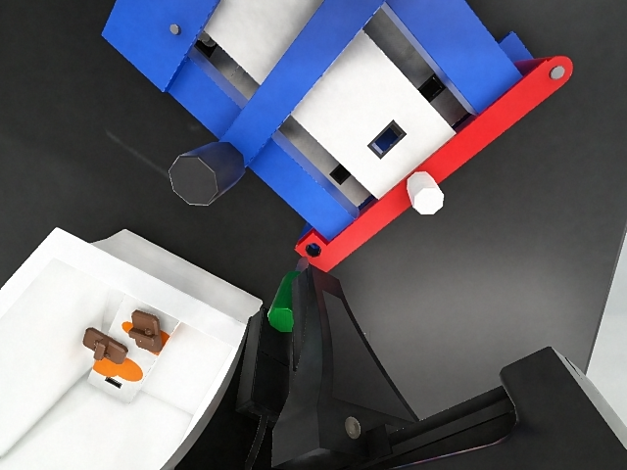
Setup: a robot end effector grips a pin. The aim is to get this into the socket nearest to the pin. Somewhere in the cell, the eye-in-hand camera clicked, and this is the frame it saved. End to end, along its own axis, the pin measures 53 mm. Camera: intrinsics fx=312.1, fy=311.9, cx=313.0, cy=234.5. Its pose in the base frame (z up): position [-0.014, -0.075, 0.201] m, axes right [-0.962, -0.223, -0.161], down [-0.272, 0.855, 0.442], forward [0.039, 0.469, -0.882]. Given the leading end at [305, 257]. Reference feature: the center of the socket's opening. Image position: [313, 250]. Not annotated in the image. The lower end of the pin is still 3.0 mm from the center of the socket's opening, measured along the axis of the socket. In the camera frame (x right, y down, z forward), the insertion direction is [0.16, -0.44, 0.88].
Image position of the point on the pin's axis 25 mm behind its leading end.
[296, 283]
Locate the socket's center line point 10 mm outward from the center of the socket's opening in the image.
[310, 258]
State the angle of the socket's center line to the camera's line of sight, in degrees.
31°
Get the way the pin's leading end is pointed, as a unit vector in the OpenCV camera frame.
[0.15, -0.45, 0.88]
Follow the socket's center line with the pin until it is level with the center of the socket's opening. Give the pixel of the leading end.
[306, 255]
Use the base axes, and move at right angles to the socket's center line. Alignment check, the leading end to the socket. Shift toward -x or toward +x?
-x
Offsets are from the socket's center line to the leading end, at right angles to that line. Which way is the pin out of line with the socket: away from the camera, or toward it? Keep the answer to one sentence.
It is out of line away from the camera.
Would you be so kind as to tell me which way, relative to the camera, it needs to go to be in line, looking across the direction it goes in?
Toward the camera
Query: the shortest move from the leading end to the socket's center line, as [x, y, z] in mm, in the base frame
[-3.2, -4.7, 0.0]
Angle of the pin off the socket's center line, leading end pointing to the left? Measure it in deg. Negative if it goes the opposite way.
+1
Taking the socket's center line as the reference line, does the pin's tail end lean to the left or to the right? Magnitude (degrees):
right, 1°
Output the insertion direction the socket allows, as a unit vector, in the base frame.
[0.00, 0.00, -1.00]
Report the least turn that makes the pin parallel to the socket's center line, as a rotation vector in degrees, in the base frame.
[0, 1, 0]
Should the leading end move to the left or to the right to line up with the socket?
right
